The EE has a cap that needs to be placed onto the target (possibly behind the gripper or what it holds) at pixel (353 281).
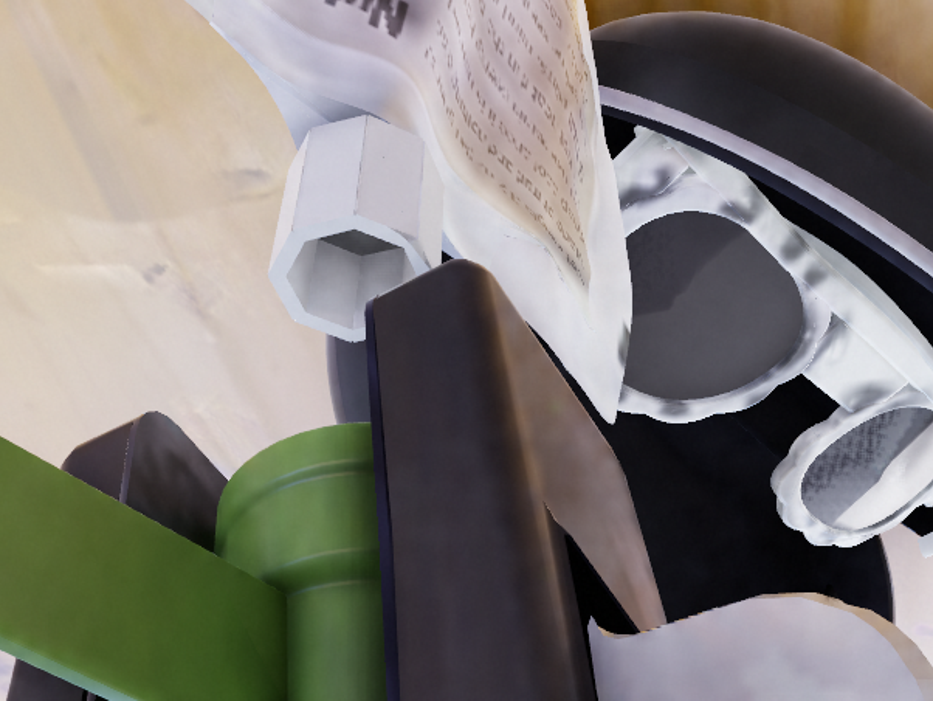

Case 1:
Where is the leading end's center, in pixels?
(364, 512)
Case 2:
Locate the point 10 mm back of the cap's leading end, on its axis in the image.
(366, 658)
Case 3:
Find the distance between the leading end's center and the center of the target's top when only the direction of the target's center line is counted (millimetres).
19.6 mm
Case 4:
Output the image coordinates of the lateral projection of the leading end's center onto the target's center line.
(329, 496)
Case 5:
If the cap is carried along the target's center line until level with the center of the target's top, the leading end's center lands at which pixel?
(383, 296)
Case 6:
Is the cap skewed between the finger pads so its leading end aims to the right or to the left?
right
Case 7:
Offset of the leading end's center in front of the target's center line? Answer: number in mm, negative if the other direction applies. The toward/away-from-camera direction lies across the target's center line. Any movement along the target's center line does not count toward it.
-1.2
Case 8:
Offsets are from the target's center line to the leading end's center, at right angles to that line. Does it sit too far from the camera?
Yes.
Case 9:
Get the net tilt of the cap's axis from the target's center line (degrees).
4°
